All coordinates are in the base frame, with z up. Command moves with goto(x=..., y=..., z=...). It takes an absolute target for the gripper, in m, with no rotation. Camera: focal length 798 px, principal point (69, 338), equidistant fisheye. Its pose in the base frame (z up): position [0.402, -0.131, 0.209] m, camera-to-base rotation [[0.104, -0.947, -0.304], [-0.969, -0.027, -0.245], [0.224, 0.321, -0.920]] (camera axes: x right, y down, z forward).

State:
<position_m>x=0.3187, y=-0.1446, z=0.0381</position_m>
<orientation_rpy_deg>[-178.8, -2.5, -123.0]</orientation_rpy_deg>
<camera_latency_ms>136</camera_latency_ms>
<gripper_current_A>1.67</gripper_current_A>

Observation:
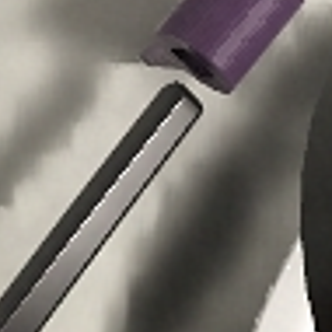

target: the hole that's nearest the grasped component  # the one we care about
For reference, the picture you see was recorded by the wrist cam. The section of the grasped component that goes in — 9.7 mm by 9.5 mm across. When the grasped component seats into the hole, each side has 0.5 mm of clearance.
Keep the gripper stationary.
goto(x=0.3187, y=-0.1446, z=0.0381)
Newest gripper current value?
1.67 A
